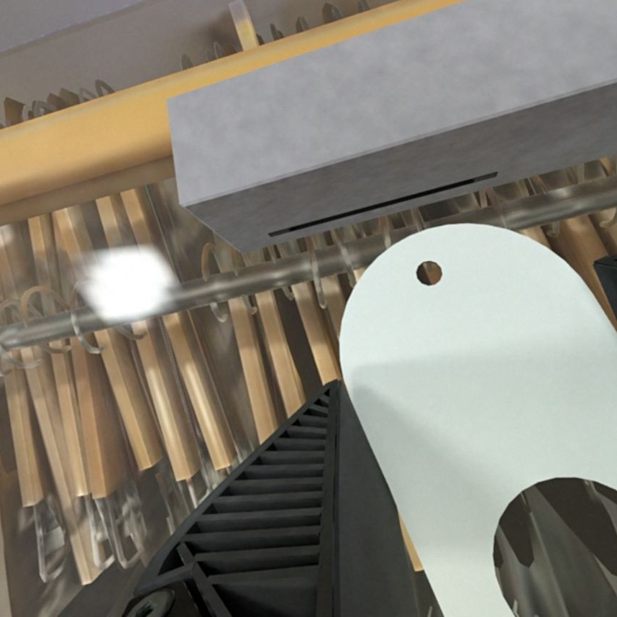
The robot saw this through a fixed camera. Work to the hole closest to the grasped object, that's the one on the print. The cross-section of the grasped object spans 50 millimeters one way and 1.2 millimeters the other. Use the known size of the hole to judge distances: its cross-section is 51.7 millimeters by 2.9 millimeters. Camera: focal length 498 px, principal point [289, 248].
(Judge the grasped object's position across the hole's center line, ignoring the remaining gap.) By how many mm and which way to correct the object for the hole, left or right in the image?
5 mm left
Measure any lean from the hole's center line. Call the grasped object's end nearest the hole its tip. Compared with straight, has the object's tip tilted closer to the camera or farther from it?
Closer to the camera.
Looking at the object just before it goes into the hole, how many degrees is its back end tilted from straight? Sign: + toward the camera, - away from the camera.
-3.5°
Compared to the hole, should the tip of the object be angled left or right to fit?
Right.
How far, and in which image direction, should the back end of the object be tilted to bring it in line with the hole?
11.1° to the left
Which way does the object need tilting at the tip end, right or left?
Right
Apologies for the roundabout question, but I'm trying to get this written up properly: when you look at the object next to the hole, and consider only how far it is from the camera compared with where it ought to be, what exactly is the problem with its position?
It's too close to the camera
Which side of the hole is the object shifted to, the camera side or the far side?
The camera side, 27 mm.
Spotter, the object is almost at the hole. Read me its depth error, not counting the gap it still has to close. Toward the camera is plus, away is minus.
+27 mm
